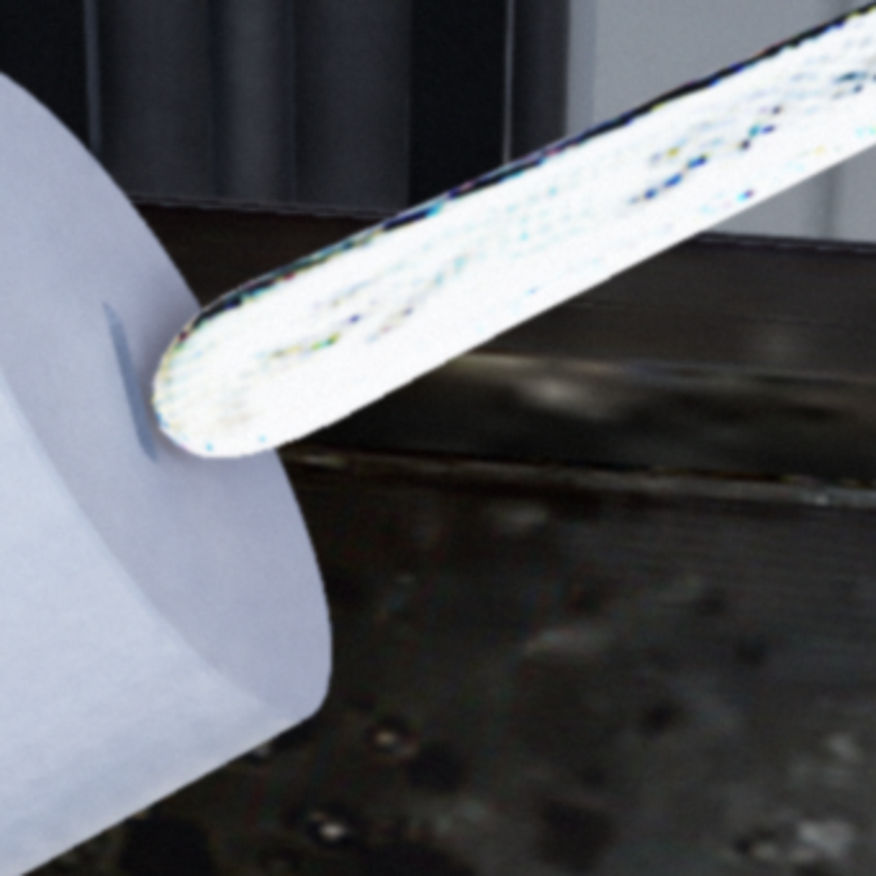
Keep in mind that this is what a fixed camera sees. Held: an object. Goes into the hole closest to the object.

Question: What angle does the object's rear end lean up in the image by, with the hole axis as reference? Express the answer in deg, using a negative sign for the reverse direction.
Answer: -4.6
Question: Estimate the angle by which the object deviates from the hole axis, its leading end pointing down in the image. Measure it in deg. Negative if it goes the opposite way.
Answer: -4.6
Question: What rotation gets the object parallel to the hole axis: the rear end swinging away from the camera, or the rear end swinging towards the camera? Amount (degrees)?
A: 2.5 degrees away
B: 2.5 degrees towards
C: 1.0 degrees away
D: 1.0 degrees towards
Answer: B
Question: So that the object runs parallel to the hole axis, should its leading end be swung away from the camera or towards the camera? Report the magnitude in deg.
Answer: 2.5 degrees away
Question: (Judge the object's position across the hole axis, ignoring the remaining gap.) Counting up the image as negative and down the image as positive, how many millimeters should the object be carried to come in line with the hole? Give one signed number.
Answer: -3.7 mm
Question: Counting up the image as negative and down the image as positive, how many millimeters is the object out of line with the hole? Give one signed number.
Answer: +3.7 mm
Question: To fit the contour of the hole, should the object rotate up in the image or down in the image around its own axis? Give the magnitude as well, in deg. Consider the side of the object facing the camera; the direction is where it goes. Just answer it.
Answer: 0.4 degrees down
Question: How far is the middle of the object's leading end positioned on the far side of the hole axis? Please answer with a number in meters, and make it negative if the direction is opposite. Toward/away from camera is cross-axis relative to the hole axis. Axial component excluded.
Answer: -0.0021
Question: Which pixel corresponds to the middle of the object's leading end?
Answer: [155, 414]
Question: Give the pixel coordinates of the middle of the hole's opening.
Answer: [130, 382]
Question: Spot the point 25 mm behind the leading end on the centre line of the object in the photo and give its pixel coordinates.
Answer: [400, 300]
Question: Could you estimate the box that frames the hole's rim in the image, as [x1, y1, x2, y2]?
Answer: [103, 303, 158, 462]
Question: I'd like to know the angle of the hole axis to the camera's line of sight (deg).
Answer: 73.8
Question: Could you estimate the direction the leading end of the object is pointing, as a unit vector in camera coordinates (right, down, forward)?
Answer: [-0.87, 0.41, 0.28]
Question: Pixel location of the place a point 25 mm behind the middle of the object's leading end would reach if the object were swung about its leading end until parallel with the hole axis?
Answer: [387, 281]
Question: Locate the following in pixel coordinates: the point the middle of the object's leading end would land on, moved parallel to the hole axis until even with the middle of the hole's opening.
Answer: [145, 420]
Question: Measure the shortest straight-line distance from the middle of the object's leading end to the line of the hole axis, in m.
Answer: 0.0043
